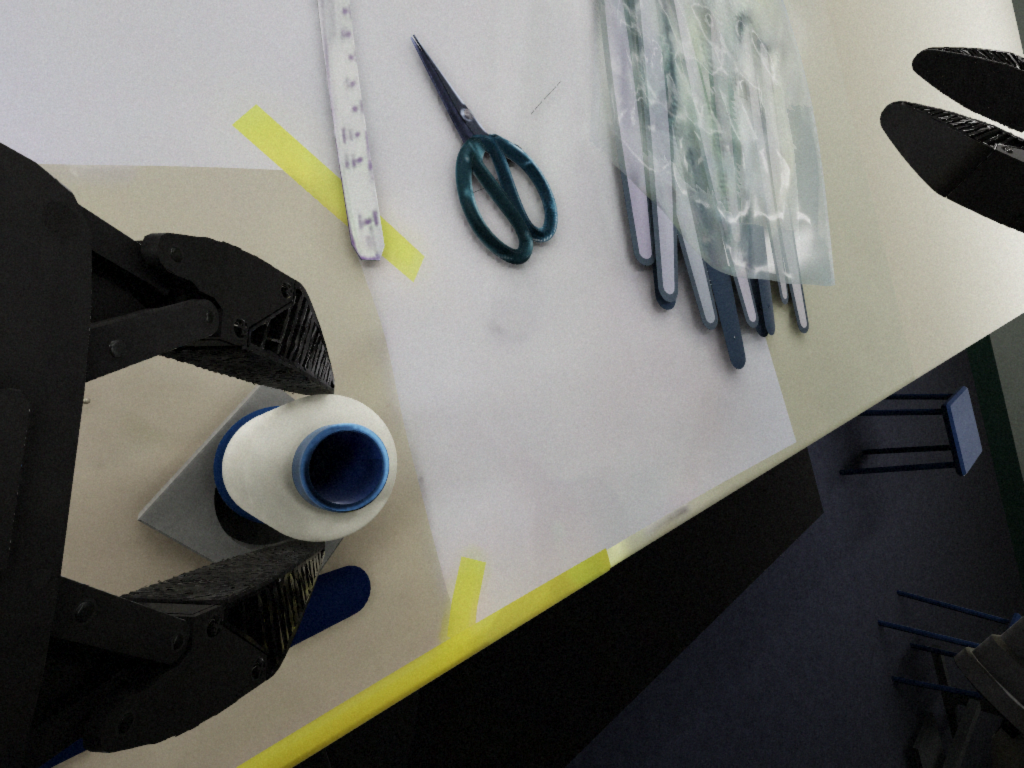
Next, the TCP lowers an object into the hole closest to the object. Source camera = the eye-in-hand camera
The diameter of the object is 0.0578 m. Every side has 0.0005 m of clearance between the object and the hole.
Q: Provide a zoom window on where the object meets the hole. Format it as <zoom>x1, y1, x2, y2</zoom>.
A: <zoom>160, 360, 420, 620</zoom>
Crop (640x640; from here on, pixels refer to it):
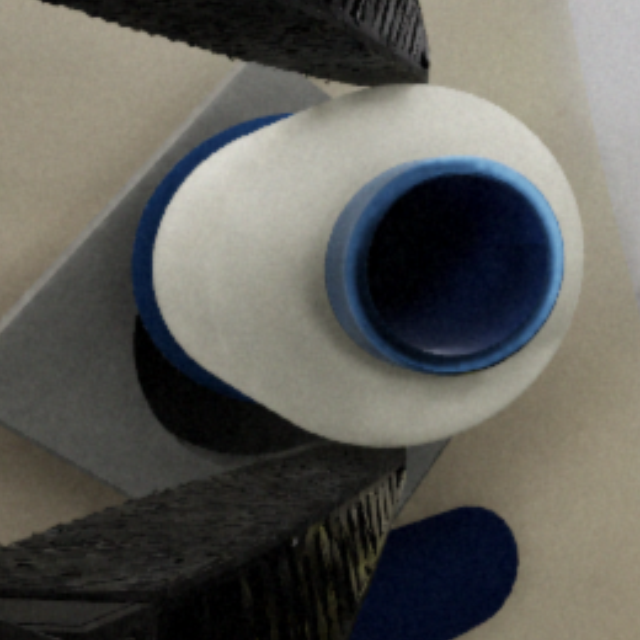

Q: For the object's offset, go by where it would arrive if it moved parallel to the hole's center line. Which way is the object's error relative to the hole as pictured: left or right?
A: Left

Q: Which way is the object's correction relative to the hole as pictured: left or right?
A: Right

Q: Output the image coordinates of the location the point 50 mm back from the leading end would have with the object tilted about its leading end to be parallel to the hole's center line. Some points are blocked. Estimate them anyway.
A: (356, 258)

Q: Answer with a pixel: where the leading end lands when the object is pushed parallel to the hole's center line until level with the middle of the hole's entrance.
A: (288, 256)

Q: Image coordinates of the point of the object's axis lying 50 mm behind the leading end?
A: (351, 257)

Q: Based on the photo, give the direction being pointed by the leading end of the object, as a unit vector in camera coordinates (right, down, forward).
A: [-0.56, 0.12, 0.82]

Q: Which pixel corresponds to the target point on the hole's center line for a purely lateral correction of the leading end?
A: (304, 328)

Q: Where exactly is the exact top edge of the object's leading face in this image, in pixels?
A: (304, 114)

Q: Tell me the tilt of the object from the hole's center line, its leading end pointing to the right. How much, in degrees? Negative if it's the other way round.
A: +1

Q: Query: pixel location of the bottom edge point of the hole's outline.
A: (287, 474)

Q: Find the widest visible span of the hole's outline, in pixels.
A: 316 px

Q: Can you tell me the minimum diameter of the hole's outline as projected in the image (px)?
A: 281 px

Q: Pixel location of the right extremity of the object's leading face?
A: (440, 255)

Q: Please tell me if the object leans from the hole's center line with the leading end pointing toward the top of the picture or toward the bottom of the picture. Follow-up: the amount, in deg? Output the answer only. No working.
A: 0°

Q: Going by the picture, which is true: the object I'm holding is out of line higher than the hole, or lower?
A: higher

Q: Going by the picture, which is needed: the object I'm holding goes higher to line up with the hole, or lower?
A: lower

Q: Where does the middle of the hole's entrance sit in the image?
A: (297, 326)

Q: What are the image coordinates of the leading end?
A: (295, 256)
